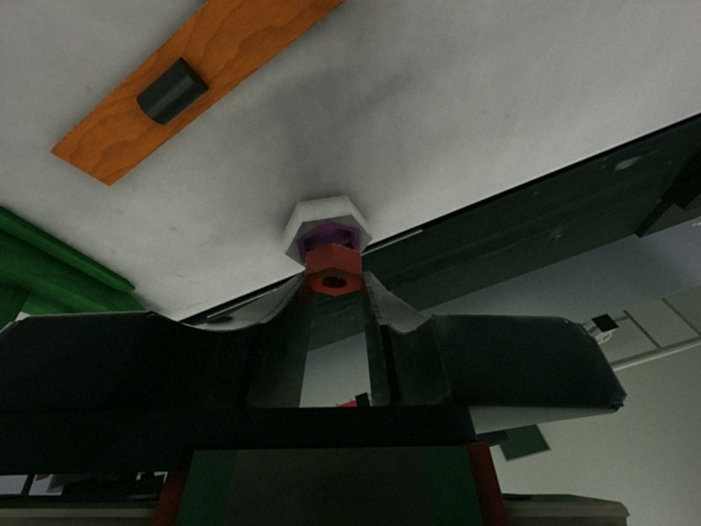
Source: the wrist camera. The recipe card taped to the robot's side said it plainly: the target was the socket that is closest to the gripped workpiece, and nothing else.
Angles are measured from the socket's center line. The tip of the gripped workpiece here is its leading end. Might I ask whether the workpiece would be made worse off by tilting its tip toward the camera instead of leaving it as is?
Yes

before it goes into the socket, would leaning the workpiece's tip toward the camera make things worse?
yes

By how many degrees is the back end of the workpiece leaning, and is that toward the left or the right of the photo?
14°, toward the left.
